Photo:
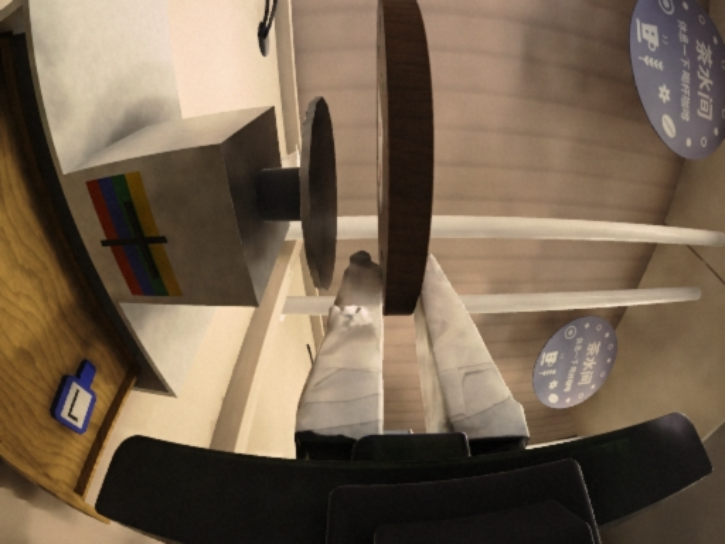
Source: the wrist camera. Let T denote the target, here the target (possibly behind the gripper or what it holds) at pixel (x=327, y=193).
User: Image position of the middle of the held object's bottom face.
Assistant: (379, 153)
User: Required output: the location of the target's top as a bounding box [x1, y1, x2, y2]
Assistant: [309, 95, 337, 290]
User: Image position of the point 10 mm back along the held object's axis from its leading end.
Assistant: (403, 153)
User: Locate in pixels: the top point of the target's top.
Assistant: (325, 98)
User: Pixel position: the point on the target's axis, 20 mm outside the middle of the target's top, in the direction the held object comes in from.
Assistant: (377, 192)
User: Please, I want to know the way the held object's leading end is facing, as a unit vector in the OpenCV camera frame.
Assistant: [-1.00, 0.01, 0.02]
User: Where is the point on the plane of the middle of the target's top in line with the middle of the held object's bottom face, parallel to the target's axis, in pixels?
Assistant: (330, 154)
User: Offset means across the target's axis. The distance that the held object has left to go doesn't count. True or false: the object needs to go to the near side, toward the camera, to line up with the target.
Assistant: True
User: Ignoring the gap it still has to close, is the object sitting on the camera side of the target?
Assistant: No
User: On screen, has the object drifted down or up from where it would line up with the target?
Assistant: Up
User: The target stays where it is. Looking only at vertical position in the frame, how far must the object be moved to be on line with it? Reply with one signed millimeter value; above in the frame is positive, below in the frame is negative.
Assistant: -16 mm
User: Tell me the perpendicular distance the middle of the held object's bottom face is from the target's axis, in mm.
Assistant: 21 mm
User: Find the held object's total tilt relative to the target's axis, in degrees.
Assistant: 1°
